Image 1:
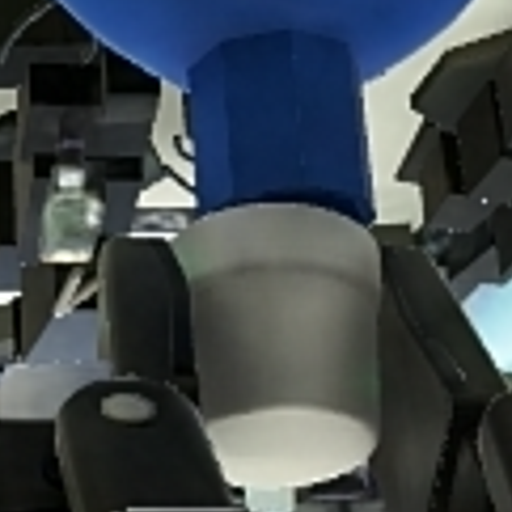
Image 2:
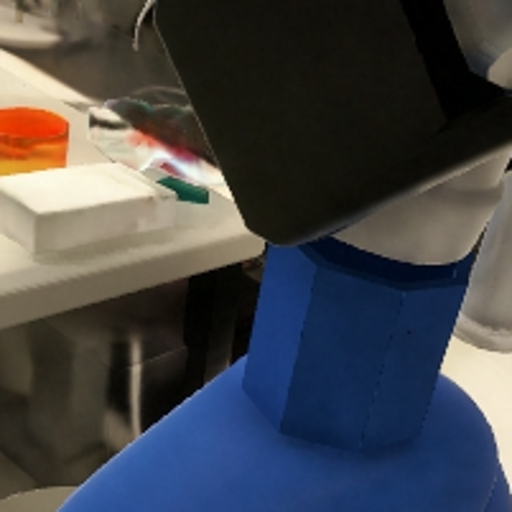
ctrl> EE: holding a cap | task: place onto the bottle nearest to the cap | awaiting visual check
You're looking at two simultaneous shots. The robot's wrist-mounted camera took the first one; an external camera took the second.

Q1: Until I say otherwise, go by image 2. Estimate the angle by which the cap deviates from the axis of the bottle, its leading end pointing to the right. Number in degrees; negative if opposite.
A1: -12
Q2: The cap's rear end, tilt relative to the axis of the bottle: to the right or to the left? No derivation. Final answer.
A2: Right
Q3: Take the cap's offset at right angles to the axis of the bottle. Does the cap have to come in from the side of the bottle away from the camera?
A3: Yes
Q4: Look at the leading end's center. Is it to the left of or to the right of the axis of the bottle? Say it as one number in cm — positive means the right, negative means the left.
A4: -0.32
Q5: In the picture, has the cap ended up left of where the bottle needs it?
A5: Yes
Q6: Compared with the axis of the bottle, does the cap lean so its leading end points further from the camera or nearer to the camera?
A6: Further
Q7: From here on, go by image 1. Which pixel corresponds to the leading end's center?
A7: [268, 264]
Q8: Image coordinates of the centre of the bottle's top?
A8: [287, 221]
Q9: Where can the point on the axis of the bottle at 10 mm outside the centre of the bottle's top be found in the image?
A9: [294, 307]
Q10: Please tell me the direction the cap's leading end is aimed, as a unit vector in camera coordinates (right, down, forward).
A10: [0.02, -0.85, 0.53]
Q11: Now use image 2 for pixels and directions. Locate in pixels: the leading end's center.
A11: [359, 187]
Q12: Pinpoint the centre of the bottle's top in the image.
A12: [380, 240]
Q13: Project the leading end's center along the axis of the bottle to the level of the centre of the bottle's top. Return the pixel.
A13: [352, 218]
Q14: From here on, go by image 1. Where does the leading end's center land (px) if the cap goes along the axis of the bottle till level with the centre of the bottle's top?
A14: [266, 236]
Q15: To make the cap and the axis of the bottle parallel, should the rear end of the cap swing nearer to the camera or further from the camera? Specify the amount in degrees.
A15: Further, 12 degrees
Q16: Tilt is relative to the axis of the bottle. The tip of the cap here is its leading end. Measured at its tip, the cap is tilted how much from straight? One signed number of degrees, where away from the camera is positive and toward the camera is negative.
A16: +12°
